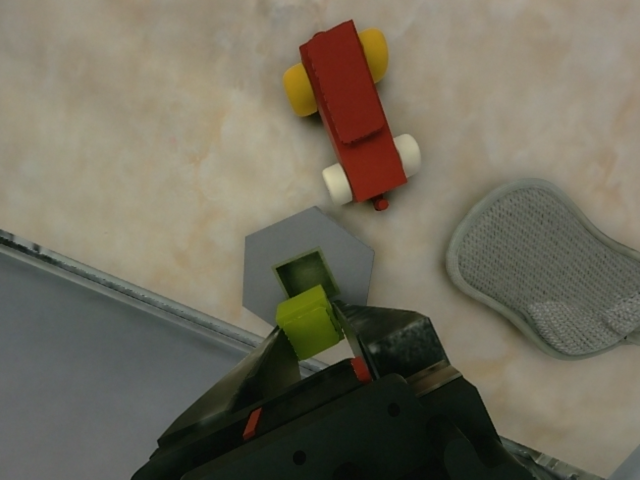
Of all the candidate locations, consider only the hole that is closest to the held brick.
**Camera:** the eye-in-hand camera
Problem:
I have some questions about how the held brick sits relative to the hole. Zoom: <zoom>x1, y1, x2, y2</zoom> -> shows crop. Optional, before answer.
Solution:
<zoom>200, 220, 400, 420</zoom>
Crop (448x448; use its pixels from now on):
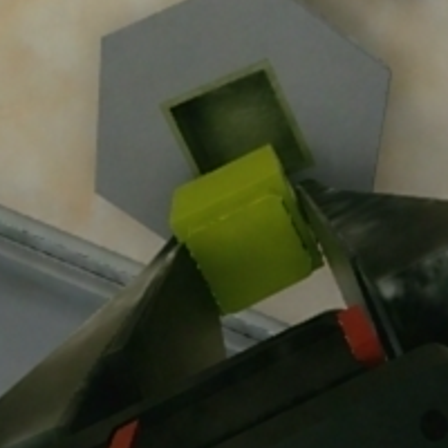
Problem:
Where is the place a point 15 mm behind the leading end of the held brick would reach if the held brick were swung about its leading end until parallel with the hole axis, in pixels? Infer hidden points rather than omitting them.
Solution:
(239,238)
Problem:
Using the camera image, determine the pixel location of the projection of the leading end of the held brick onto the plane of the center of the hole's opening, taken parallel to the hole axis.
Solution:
(246,200)
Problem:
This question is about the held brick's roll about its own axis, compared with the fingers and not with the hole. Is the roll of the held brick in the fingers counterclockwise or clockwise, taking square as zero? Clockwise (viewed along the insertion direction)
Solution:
Counterclockwise
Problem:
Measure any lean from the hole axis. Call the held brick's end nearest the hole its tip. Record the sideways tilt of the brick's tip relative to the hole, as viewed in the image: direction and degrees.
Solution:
Left, 9°
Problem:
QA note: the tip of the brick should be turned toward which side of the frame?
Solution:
Right
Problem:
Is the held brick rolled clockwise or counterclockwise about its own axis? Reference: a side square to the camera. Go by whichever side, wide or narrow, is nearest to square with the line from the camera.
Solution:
Counterclockwise
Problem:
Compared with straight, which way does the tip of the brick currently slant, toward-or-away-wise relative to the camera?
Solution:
Away from the camera
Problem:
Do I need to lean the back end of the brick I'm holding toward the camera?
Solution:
No.
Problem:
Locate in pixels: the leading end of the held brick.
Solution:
(244,209)
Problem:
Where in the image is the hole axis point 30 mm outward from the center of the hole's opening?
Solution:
(224,179)
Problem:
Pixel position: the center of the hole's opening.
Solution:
(237,134)
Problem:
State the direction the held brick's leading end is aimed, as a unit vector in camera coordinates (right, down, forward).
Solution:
[-0.13, -0.16, 0.98]
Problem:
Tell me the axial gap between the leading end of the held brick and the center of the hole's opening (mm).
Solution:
6
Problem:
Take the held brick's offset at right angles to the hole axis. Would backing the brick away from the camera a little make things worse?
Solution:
Yes
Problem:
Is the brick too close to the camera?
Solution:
No.
